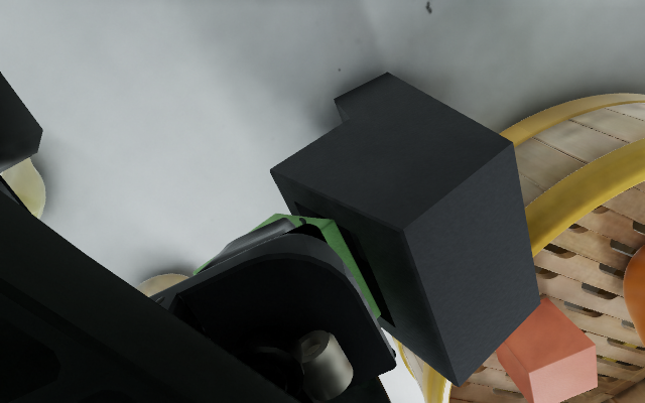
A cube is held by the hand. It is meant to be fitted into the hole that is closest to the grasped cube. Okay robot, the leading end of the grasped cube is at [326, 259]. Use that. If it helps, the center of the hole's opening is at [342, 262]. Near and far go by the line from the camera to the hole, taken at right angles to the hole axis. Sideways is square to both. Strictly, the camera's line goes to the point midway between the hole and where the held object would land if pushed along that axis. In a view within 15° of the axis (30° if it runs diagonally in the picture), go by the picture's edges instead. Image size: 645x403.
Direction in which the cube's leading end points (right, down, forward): [0.70, -0.54, 0.46]
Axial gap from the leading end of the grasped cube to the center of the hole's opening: 4 mm
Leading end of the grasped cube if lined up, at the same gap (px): [333, 269]
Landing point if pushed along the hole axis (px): [335, 253]
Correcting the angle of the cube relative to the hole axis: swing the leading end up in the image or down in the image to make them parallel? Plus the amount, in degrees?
3° down
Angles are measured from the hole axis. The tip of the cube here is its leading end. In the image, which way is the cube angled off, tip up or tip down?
Tip up
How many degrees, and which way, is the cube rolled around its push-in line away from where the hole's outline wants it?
10° counterclockwise.
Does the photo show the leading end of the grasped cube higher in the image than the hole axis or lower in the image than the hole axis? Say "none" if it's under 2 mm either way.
Higher
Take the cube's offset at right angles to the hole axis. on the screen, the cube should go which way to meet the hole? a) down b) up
a
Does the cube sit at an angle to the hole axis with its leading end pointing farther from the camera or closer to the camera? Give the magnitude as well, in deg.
8° farther
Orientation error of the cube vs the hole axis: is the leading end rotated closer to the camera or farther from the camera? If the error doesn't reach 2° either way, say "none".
Farther
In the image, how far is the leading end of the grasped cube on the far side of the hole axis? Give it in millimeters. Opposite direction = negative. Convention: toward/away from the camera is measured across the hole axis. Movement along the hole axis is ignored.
0
